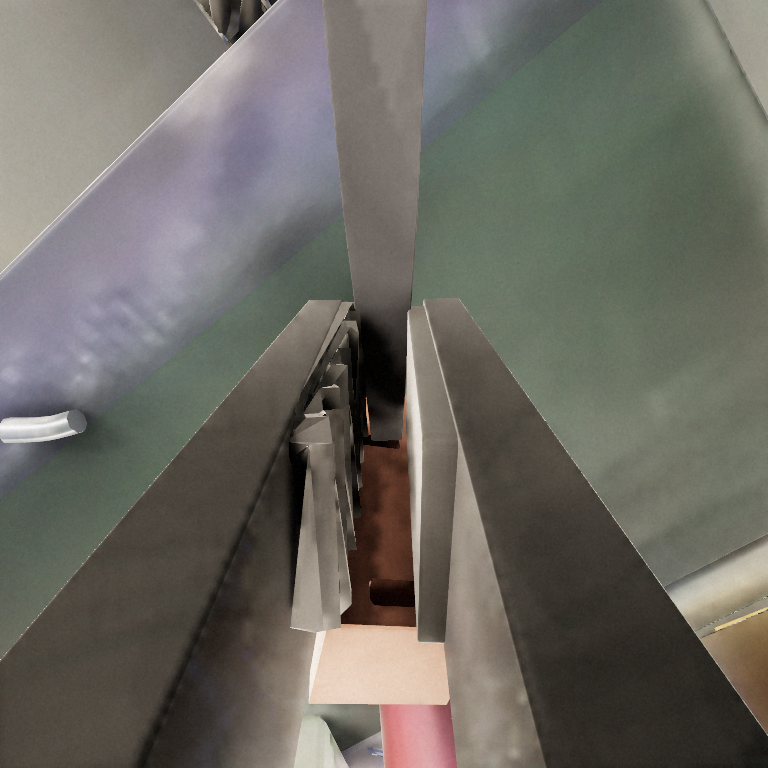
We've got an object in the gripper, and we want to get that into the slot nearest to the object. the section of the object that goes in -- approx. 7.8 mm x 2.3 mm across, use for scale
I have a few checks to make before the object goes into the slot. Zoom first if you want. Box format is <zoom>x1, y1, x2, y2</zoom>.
<zoom>290, 300, 460, 470</zoom>
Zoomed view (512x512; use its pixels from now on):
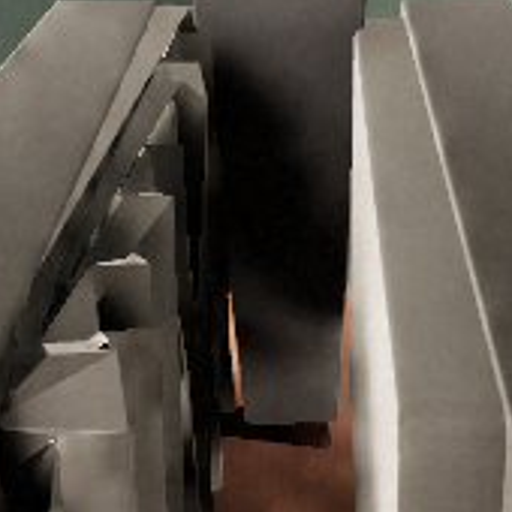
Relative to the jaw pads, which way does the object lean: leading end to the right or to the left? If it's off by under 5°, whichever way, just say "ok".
ok
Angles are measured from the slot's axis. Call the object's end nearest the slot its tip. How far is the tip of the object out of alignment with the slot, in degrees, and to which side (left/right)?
11 degrees, right
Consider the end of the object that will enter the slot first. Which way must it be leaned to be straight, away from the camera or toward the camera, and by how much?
Toward the camera, 17°
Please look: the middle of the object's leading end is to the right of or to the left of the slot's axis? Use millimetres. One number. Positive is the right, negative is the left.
2
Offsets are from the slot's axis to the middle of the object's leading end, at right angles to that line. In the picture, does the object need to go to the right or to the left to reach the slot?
It needs to go to the left.
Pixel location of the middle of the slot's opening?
(266, 425)
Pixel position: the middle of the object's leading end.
(291, 412)
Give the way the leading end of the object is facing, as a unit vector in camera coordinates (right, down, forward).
[0.02, 0.77, 0.64]
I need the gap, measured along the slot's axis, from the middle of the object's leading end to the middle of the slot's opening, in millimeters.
1 mm
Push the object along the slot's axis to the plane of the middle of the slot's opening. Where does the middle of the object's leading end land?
(287, 425)
